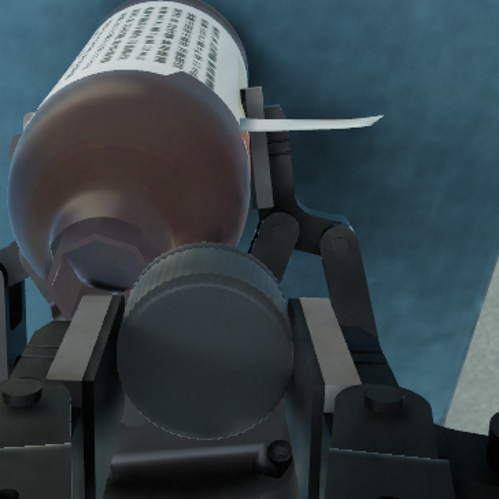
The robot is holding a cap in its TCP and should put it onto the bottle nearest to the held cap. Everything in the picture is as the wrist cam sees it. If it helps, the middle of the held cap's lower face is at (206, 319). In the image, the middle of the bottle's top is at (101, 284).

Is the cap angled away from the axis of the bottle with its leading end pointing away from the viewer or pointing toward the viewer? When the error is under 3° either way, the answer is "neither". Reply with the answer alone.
away
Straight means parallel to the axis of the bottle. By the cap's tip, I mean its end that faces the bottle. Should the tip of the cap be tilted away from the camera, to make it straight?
No
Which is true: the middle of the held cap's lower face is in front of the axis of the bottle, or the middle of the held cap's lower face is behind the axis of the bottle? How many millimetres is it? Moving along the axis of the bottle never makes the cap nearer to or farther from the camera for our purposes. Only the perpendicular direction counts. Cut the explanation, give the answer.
in front, 12.6 mm
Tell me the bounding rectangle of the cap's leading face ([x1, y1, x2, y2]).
[125, 240, 288, 394]
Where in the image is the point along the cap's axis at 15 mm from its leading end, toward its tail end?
(205, 351)
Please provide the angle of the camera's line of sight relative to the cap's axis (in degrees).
21°
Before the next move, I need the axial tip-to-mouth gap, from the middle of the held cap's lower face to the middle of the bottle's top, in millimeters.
28.0 mm
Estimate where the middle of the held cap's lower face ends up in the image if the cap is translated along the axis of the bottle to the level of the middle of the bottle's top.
(211, 252)
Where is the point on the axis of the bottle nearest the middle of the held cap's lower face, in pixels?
(80, 355)
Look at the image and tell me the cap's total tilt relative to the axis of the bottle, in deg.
9°
